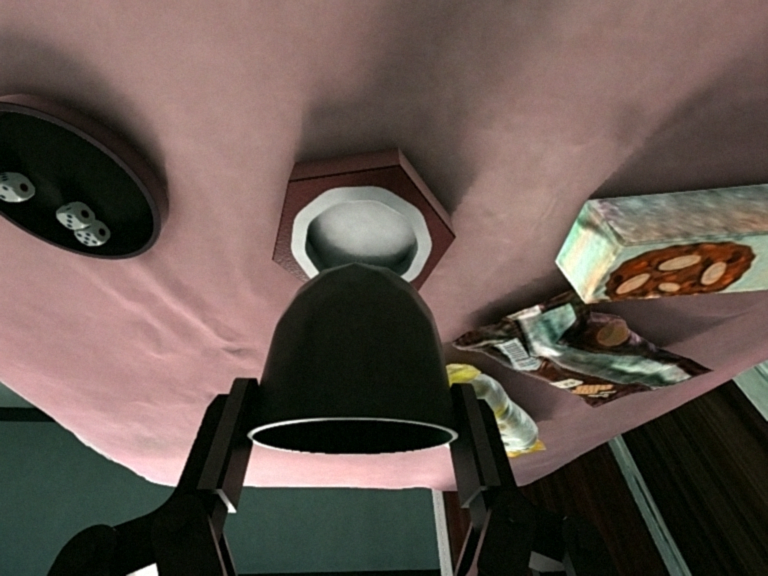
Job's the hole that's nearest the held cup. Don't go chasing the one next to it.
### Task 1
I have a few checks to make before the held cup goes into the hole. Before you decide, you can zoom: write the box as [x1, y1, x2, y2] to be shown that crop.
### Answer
[160, 170, 520, 530]
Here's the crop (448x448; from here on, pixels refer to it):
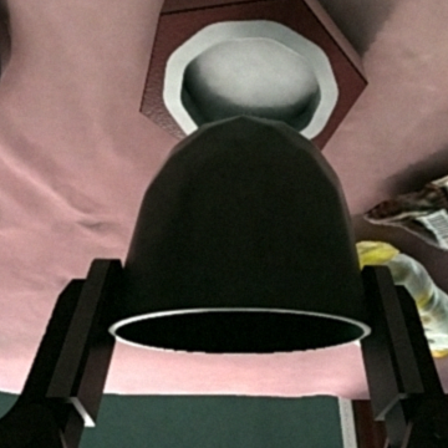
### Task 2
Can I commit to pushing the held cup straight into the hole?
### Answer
No. Tilt the held cup's rear end 9.9° closer to the camera, pivoting on its leading end. Move the held cup 1.3 mm closer to the camera. Then guide it straight in.
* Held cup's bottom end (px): (248, 150)
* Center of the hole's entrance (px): (251, 98)
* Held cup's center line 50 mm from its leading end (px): (244, 276)
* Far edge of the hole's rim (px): (249, 147)
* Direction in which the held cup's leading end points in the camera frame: [-0.01, -0.83, 0.56]
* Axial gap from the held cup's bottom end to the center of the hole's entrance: 30.6 mm
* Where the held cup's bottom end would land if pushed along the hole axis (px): (250, 101)
